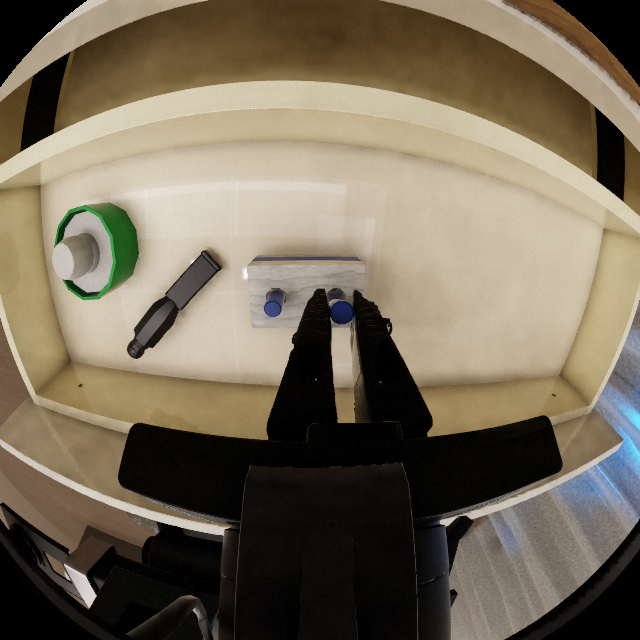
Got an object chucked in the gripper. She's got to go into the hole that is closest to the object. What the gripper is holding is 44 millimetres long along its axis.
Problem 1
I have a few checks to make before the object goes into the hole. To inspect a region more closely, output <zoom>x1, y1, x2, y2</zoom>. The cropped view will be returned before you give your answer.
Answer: <zoom>290, 270, 390, 370</zoom>
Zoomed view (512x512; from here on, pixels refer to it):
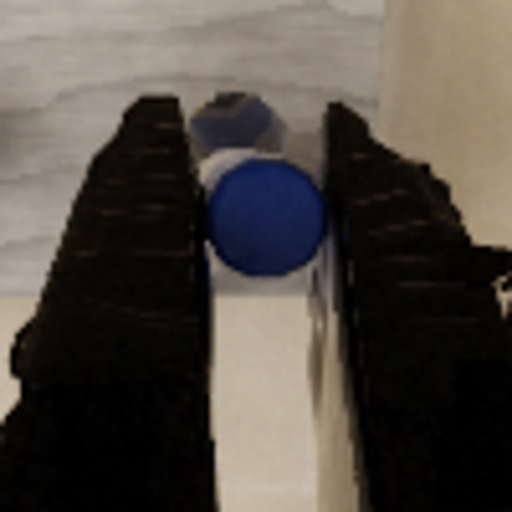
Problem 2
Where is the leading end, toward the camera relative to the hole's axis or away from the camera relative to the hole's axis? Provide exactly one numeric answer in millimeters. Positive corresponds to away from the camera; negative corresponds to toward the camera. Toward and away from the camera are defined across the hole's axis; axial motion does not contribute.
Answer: 2.8
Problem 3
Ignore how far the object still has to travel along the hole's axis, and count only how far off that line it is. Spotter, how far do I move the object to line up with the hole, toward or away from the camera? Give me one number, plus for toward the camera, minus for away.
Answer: +2.8 mm
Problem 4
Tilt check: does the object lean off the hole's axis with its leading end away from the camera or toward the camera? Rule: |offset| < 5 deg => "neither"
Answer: Away
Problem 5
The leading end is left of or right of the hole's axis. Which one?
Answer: Left
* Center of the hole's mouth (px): [236, 141]
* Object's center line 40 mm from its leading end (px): [263, 215]
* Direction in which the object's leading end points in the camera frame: [0.00, -0.09, 1.00]
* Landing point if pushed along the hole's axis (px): [227, 169]
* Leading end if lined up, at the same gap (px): [242, 163]
